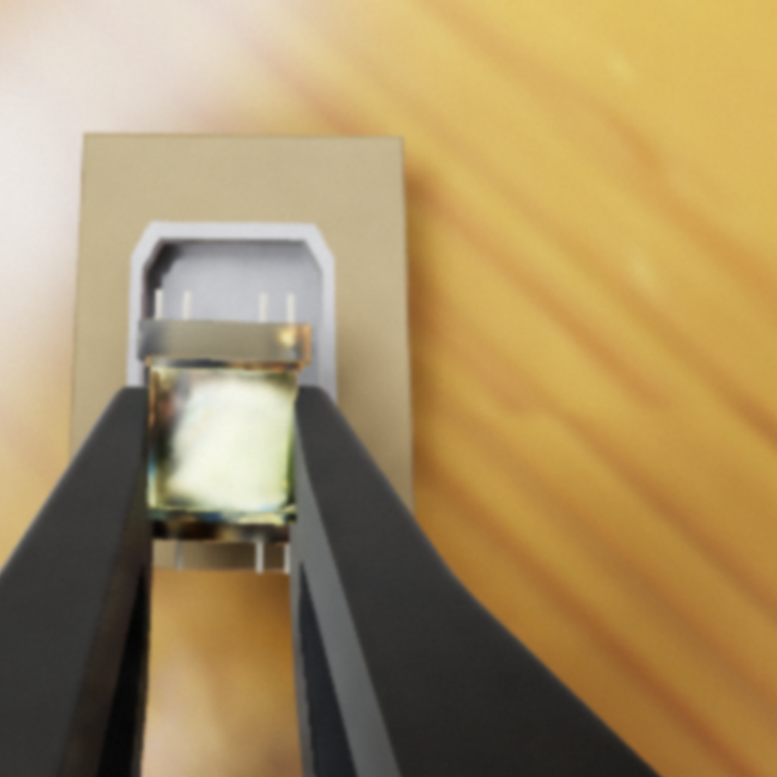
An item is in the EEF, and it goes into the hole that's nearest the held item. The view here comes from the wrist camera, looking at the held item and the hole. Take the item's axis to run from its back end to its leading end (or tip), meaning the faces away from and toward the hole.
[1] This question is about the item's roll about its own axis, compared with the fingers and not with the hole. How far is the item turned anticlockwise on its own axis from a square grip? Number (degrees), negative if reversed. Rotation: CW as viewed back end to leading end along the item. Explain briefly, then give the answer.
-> Across its leading end, its midline runs from [136, 422] to [308, 428]
Square in the fingers, that would run from [136, 425] to [308, 425]
So it's rolled about 2° clockwise
Final answer: -2
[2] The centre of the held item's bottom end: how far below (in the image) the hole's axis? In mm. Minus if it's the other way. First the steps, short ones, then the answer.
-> Leading end at [222, 425], hole at [231, 368]
Gap along the axis ≈ 22.7 mm
Pushed straight in, it lands at [223, 413]
Its miss has a component of 44.9 px toward the bottom of the picture
Scale that way ≈ 8.82 px/mm
Offset = 44.9 / 8.82 = 5.1 mm
Final answer: 5.1
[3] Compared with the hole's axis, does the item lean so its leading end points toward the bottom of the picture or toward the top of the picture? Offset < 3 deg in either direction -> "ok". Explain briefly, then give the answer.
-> Leading end at [222, 425]
10 mm back along its center line: [222, 435]
If it were straight, that would be at [221, 432]
The difference has a component of 2.3 px toward the bottom of the picture
At about 11.76 px/mm, that's 2.3 / 11.76 = 0.2 mm
Its back end leans asin(0.2 / 10) = 1° that way, so its leading end points toward the top of the picture
Final answer: ok
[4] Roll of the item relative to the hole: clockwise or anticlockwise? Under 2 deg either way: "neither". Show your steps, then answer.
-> Across its leading end, its midline runs from [136, 422] to [308, 428]
Matched to the hole, that would run from [136, 424] to [308, 427]
So it's rolled about 1° clockwise
Final answer: neither
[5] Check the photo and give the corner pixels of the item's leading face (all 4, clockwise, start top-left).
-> [141, 290], [309, 295], [307, 569], [130, 563]
